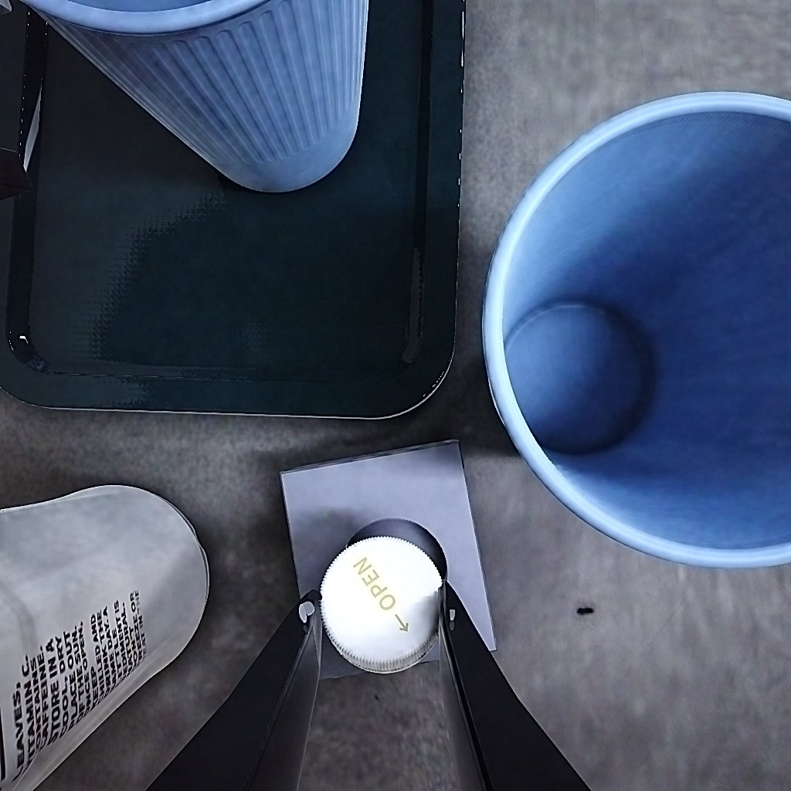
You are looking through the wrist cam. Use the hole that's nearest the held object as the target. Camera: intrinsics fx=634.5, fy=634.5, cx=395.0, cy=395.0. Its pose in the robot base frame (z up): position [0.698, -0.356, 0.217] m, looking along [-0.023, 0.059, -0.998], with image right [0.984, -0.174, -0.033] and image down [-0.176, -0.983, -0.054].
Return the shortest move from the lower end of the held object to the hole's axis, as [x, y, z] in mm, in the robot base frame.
[2.1, 4.4, 0.0]
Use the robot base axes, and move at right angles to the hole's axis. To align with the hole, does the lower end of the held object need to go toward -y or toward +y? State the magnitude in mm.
+y, 4.4 mm
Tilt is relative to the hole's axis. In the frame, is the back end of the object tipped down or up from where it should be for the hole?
up
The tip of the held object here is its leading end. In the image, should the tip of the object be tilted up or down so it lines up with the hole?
up
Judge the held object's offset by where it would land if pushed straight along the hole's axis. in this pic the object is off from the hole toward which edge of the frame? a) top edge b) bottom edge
b
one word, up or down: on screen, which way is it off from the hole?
down
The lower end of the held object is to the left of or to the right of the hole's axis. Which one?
left
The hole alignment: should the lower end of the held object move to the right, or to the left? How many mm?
right, 1.3 mm
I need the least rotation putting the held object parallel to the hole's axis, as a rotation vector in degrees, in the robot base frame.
[28, -4, 0]
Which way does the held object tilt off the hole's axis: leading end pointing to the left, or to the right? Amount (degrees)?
right, 1°
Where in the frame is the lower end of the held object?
(385, 610)
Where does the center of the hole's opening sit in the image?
(393, 572)
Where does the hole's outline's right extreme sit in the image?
(447, 573)
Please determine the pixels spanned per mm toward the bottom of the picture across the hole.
3.5
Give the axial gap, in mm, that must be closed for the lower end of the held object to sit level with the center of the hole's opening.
Hard to tell from nearly end-on: roughly 5 to 25 mm. A look from the side would settle it.
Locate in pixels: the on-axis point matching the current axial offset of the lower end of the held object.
(390, 591)
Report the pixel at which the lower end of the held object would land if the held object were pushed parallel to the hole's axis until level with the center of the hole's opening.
(388, 589)
